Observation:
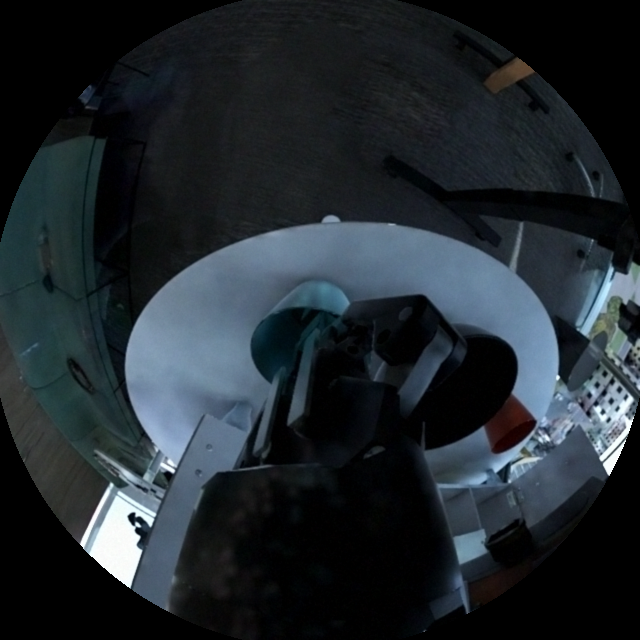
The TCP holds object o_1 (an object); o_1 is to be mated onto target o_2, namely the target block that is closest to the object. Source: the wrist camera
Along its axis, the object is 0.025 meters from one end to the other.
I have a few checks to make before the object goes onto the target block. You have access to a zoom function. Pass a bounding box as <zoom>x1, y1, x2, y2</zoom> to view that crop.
<zoom>260, 270, 360, 370</zoom>
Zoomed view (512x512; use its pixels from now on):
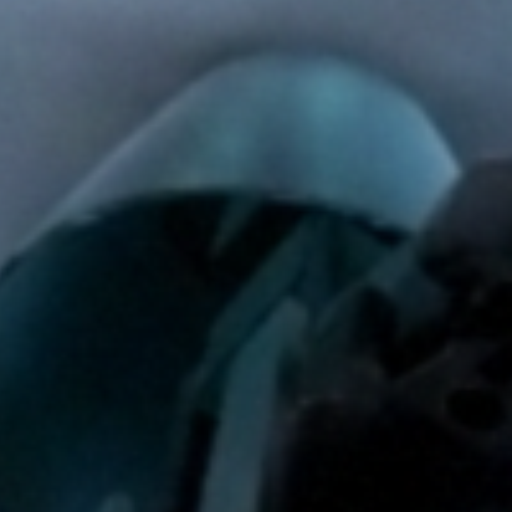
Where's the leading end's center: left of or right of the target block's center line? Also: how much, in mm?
Right, 3.3 mm
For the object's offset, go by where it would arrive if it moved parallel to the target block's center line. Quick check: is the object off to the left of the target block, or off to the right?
It's off to the right.
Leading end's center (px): (326, 314)
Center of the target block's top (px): (312, 257)
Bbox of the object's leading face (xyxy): [212, 205, 441, 414]
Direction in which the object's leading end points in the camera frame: [0.06, -0.37, 0.93]
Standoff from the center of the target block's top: 17.4 mm
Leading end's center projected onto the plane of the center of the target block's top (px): (331, 262)
